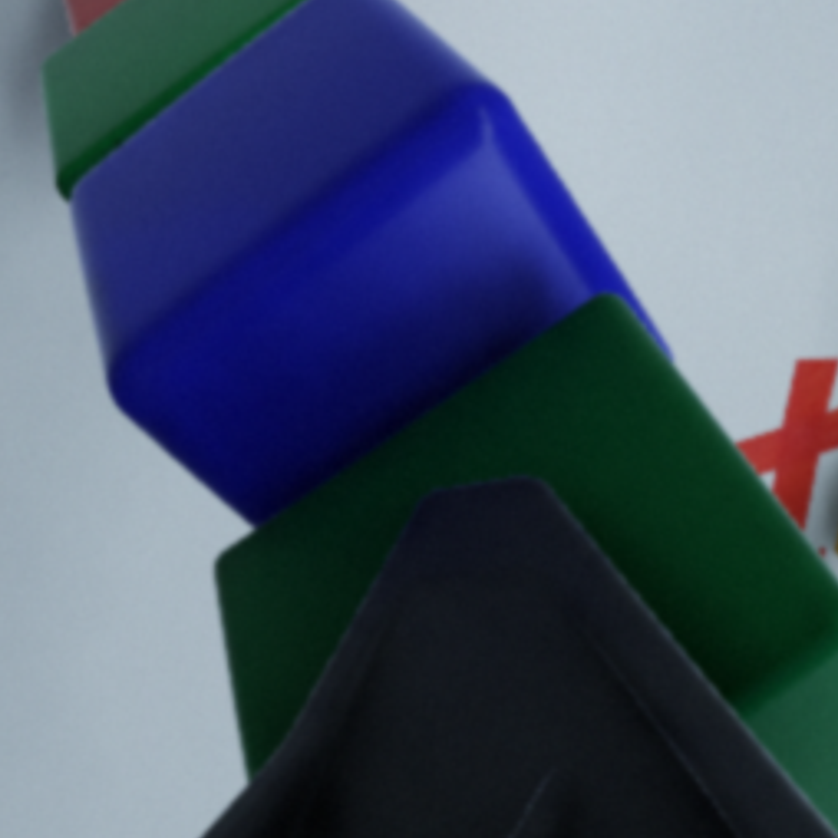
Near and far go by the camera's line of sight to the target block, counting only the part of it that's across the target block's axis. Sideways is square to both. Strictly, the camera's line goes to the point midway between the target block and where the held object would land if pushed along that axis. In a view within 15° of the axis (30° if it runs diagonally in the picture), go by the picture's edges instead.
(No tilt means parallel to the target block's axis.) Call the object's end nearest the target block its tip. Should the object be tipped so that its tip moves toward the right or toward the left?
Its tip should move toward the left.

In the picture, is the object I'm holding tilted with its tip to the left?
No

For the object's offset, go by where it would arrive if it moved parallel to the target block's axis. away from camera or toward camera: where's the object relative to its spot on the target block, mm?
away from camera, 20.1 mm

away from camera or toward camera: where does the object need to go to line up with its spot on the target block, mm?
toward camera, 20.1 mm

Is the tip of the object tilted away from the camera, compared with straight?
Yes
